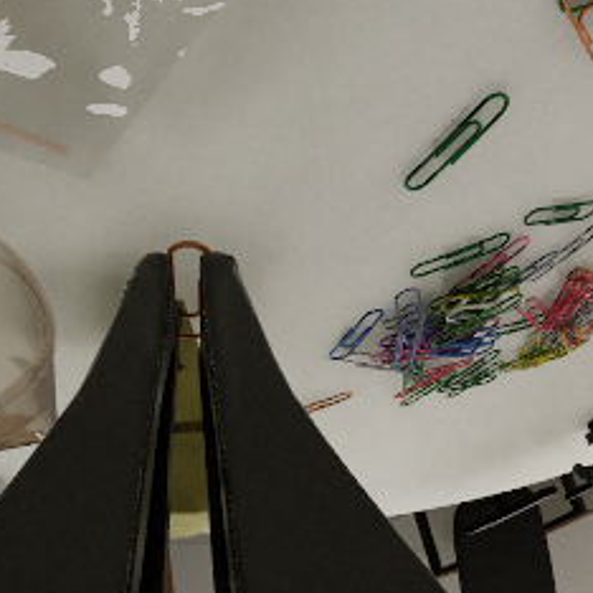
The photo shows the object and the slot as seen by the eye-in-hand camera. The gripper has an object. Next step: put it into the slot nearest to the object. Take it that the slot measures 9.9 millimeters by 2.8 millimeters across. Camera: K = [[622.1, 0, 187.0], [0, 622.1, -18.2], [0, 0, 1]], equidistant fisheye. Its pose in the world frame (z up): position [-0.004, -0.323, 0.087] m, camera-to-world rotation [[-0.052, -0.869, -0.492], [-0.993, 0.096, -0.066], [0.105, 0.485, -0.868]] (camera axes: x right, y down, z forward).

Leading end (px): x=188, y=338
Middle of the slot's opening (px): x=181, y=427
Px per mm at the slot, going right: 4.5
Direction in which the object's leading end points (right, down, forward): [0.01, 0.87, 0.49]
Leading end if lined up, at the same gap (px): x=200, y=366
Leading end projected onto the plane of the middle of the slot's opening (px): x=171, y=403
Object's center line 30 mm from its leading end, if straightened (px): x=210, y=245
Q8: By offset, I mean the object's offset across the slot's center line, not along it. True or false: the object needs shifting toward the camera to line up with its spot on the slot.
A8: True
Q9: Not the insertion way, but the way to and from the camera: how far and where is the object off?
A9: 5.3 mm too far from the camera
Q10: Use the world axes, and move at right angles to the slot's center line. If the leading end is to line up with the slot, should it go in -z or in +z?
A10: +z
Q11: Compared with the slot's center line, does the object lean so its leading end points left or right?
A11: Right
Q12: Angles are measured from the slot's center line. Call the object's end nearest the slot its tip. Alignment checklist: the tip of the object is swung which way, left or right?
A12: right
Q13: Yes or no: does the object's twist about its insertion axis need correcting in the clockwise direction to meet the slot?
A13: No
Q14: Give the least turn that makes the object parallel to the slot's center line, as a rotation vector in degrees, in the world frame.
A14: [0, 0, -7]
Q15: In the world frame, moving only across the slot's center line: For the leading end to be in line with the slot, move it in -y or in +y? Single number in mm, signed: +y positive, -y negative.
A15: -1.6
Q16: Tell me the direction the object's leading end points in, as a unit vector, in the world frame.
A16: [-1.00, 0.04, 0.00]
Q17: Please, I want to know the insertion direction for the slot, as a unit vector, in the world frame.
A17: [-0.99, 0.16, 0.00]
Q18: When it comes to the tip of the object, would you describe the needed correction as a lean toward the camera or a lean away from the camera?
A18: Toward
